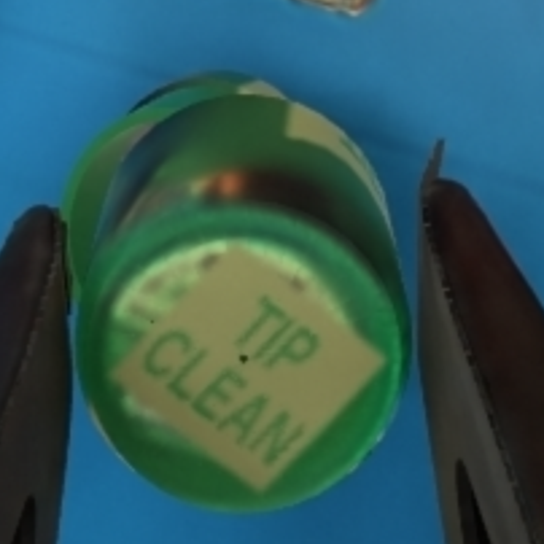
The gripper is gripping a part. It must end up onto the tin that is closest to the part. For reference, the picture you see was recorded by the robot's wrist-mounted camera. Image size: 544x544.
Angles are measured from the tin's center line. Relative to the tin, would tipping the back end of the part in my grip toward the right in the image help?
No
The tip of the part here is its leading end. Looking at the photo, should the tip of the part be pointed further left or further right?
It should be pointed further right.
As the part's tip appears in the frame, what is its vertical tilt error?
Tip tilted up
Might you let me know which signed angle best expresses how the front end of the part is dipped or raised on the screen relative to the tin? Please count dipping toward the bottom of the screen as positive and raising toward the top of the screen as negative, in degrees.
-15°
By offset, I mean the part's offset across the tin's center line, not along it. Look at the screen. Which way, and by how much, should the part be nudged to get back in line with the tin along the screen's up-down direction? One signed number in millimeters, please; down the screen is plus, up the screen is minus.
+2.4 mm
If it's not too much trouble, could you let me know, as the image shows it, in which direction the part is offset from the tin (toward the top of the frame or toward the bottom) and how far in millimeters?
Toward the top of the frame, 2.4 mm
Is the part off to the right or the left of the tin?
It's off to the right.
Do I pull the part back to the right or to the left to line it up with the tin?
left
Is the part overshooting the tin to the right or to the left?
right
